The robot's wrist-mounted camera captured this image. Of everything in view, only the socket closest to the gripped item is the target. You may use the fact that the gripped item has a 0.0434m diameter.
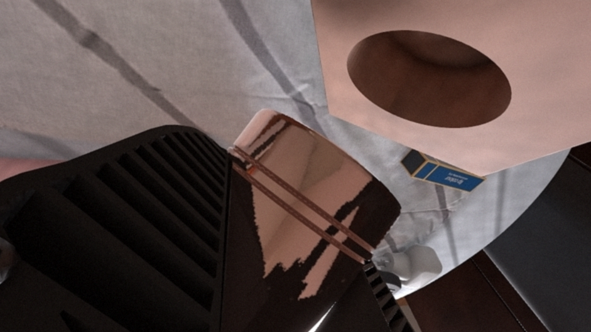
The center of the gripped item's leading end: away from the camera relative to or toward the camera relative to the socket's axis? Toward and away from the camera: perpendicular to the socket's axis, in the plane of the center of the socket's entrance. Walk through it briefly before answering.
Leading end at x=327, y=161, socket at x=416, y=88
Gap along the axis ≈ 32.9 mm
Pushed straight in, it lands at x=385, y=50
Its miss has a component of 24.4 px toward the camera
Scale that way ≈ 2.16 px/mm
Offset = 24.4 / 2.16 = 11.3 mm
Answer: Toward

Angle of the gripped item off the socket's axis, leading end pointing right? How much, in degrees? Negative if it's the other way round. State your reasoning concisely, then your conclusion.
Leading end at x=327, y=161
30 mm back along its center line: x=257, y=256
If it were straight, that would be at x=273, y=266
The difference has a component of 18.9 px left
At about 3.93 px/mm, that's 18.9 / 3.93 = 4.8 mm
Its rear end leans asin(4.8 / 30) = 9° that way, so its leading end points right
Answer: 9
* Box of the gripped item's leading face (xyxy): [260, 106, 404, 212]
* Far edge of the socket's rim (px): x=397, y=116
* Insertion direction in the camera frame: [0.46, -0.89, 0.04]
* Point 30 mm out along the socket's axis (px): x=371, y=178
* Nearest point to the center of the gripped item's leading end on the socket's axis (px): x=366, y=187
